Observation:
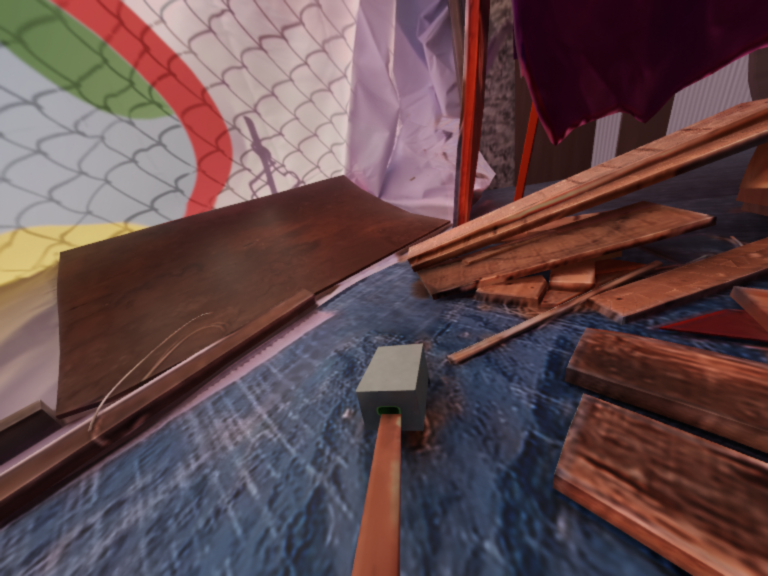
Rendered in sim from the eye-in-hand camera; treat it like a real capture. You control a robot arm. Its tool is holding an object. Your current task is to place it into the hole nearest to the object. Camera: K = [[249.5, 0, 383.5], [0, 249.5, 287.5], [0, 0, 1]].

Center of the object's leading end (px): (391, 414)
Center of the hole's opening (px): (388, 411)
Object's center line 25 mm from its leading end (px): (387, 446)
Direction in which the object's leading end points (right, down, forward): [0.09, -0.03, 1.00]
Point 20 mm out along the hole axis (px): (379, 442)
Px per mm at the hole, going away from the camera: 1.5
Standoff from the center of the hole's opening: 4.9 mm
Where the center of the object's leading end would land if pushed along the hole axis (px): (392, 407)

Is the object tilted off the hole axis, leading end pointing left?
Yes

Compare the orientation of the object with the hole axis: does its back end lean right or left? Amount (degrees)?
5° right

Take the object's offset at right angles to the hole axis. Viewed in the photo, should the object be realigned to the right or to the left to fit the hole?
Left

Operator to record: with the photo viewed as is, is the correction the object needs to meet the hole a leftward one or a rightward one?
Leftward

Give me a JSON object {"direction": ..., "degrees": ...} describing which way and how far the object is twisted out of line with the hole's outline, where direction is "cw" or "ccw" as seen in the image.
{"direction": "cw", "degrees": 7}

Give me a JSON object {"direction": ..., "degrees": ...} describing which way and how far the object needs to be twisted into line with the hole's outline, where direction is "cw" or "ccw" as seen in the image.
{"direction": "ccw", "degrees": 7}

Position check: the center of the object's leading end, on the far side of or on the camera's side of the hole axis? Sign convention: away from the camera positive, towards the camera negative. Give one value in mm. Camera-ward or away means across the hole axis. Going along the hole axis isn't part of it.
-3.0

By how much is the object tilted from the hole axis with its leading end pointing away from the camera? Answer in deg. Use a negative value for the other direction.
+15
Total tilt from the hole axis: 16°
